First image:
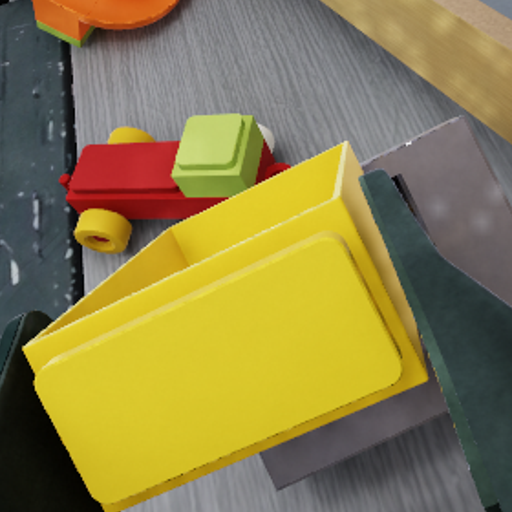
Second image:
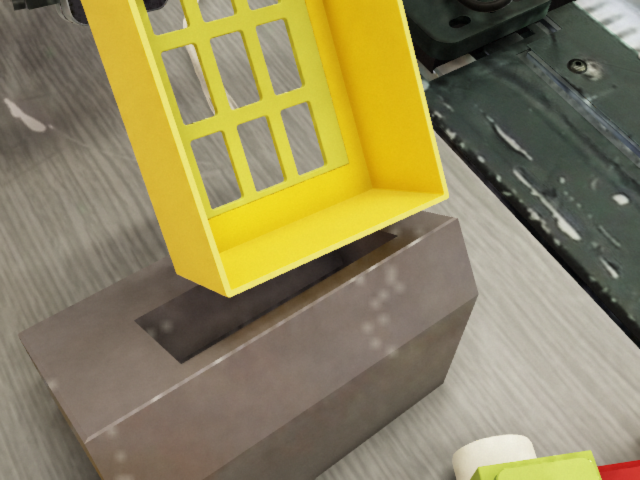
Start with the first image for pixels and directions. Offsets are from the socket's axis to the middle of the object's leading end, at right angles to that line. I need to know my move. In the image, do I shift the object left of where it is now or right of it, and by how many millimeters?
Right of it, 16.6 mm
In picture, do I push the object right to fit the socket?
Yes
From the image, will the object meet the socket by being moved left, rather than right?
No
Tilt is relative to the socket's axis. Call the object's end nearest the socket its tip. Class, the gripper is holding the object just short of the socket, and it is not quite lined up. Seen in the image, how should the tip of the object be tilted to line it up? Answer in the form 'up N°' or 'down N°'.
down 6°
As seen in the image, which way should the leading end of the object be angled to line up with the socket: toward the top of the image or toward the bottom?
bottom
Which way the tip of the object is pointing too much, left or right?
It points too much to the right.
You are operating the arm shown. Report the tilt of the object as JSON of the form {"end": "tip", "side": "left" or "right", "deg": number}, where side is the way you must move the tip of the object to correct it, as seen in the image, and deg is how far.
{"end": "tip", "side": "left", "deg": 3}
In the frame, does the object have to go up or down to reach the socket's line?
It has to go down in the frame.
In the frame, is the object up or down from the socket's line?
It's up from the line in the frame.
